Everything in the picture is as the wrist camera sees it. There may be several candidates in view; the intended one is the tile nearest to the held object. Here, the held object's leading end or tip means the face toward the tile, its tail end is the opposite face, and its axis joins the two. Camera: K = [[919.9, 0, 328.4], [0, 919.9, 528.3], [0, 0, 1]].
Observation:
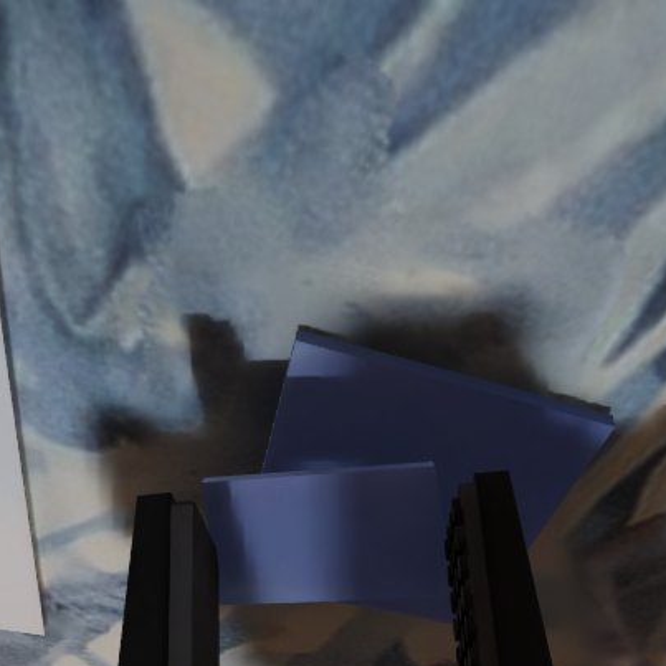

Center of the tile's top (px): (404, 508)
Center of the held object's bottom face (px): (331, 534)
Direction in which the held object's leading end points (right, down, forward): [0.01, -0.30, 0.95]
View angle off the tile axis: 47°
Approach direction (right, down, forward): [0.06, -0.74, 0.67]
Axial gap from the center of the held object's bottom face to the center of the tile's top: 25.1 mm
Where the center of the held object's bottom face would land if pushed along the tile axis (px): (340, 424)
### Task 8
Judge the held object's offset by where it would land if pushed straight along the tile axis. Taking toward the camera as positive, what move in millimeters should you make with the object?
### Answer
-20.4 mm
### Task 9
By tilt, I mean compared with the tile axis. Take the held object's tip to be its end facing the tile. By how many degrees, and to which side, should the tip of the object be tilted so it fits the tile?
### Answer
3° to the right
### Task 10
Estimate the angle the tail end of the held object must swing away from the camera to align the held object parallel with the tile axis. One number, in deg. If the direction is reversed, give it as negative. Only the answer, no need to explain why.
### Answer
31
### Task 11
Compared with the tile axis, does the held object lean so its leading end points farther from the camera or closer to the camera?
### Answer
Farther
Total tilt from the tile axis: 31°
